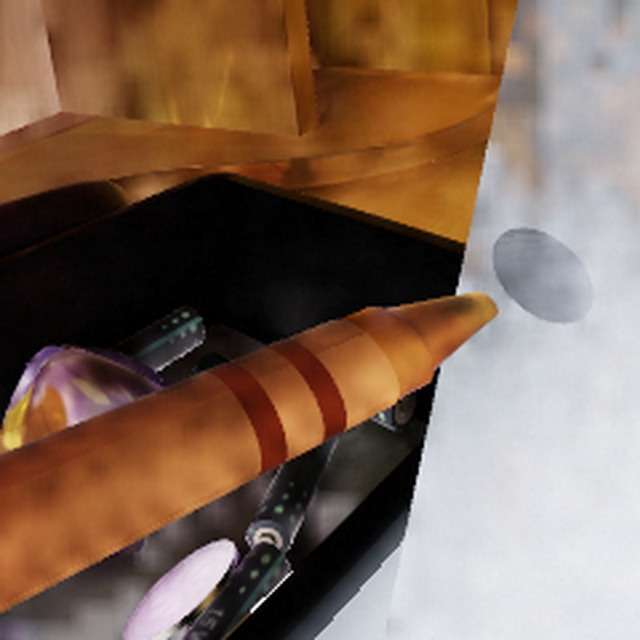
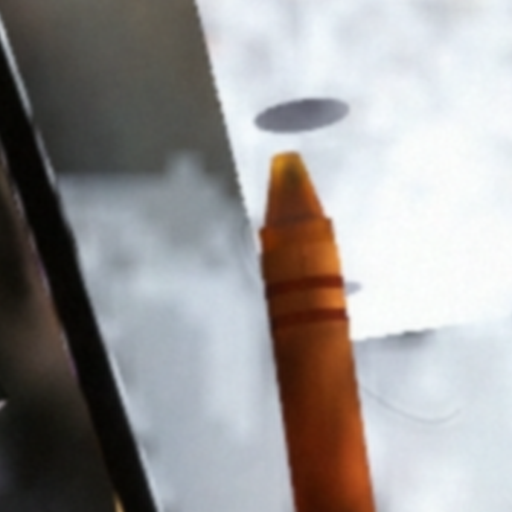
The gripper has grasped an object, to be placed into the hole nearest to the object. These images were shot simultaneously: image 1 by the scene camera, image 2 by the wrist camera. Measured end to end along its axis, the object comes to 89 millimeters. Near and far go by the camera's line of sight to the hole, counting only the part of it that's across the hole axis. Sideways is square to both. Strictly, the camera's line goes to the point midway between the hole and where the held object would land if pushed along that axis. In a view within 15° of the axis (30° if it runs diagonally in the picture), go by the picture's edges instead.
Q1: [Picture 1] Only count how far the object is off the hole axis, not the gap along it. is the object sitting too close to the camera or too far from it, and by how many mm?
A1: too far from the camera, 4.5 mm

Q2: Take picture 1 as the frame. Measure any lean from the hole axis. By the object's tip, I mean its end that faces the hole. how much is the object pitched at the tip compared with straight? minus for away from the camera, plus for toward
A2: +7°

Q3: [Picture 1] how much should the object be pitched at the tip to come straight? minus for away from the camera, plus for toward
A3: -7°

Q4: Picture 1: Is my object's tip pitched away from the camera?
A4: No.

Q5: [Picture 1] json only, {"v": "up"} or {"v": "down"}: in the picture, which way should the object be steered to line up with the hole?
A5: {"v": "up"}

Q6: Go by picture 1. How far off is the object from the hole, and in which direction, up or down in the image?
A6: 2.0 mm down

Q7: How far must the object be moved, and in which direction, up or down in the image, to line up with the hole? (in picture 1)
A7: 2.0 mm up

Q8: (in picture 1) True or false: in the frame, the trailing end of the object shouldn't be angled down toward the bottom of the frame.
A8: True

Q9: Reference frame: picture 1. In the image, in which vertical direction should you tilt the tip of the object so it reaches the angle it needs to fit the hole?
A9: Down

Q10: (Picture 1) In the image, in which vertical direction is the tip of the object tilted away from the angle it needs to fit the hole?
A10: Up
